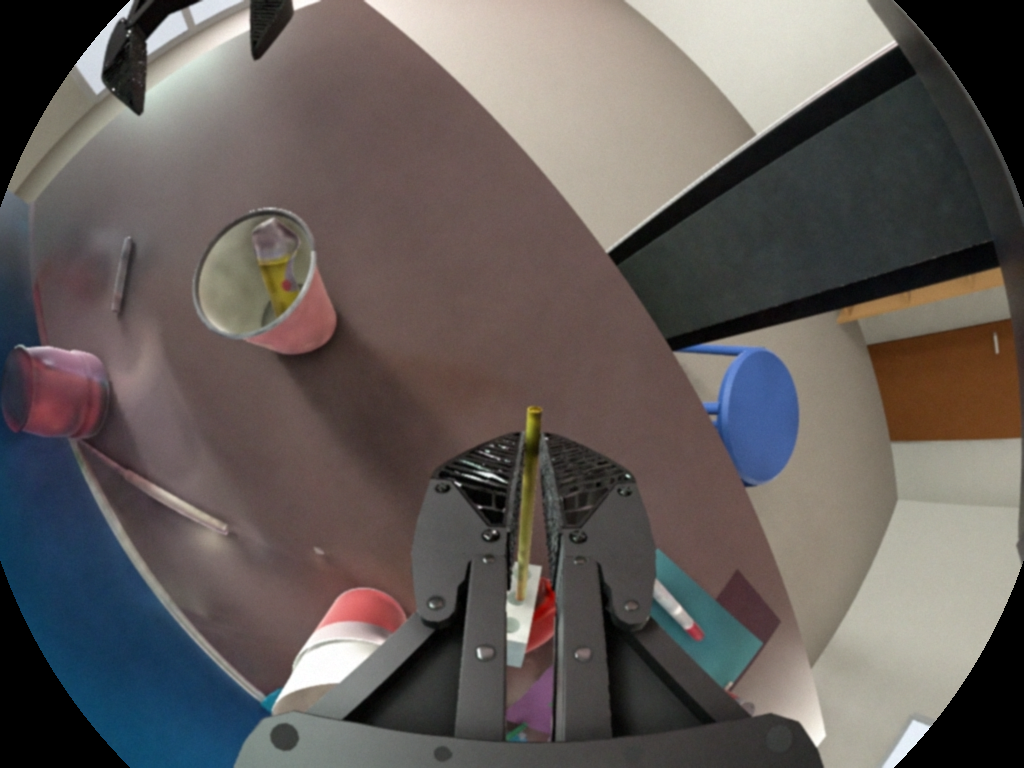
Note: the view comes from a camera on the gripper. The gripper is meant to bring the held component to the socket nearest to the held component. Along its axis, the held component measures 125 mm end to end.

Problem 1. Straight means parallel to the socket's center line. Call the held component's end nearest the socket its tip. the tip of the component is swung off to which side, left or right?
right
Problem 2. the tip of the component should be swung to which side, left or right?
left
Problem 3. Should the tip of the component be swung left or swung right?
It should be swung left.
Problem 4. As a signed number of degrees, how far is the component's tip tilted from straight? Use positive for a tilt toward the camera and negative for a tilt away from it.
-2°
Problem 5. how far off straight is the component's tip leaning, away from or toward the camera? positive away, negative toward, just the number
+2°
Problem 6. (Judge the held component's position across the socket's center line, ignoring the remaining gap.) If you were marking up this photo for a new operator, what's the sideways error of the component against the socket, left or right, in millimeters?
Right, 2 mm
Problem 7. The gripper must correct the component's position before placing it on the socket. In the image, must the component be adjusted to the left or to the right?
To the left
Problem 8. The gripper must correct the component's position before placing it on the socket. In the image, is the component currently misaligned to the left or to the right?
To the right
